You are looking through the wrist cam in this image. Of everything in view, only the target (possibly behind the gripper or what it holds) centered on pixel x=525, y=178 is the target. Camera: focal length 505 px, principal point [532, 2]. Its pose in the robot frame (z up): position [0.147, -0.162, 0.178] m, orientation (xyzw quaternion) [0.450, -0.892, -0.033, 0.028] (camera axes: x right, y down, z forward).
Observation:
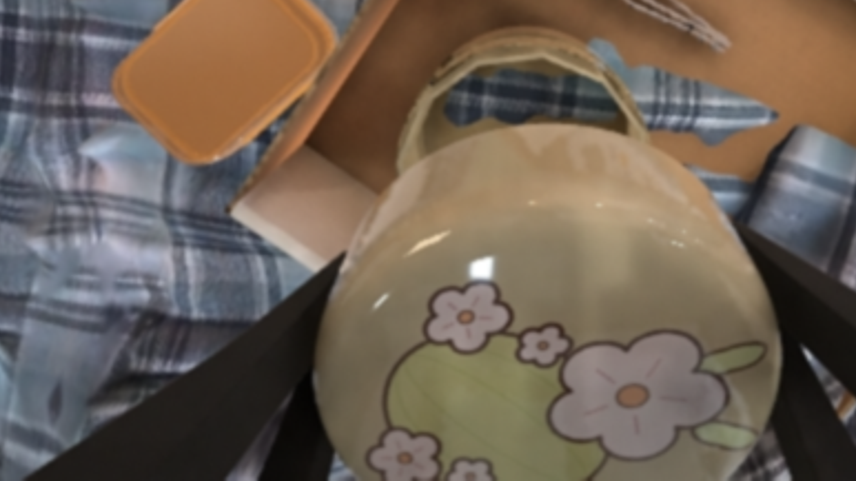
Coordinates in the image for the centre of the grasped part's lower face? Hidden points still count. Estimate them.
[544, 299]
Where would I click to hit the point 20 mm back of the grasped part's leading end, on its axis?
[552, 412]
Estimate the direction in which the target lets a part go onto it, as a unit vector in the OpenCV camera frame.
[-0.02, -0.08, 1.00]
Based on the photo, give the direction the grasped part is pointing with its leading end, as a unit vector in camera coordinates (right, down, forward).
[-0.03, -0.29, 0.96]
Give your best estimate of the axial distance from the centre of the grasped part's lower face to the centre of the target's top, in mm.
41 mm
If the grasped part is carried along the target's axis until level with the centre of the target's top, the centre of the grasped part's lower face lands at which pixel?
[537, 197]
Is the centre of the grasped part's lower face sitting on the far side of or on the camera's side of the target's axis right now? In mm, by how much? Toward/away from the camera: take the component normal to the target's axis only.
Far side, 5 mm
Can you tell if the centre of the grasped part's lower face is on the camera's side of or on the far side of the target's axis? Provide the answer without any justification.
Far side
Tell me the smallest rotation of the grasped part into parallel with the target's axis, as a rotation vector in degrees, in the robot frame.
[6, 10, 0]
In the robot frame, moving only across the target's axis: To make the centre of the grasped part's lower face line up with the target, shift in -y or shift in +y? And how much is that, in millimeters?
0 mm
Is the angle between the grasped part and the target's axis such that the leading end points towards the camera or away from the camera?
Towards
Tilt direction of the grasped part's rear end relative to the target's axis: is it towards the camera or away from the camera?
Away
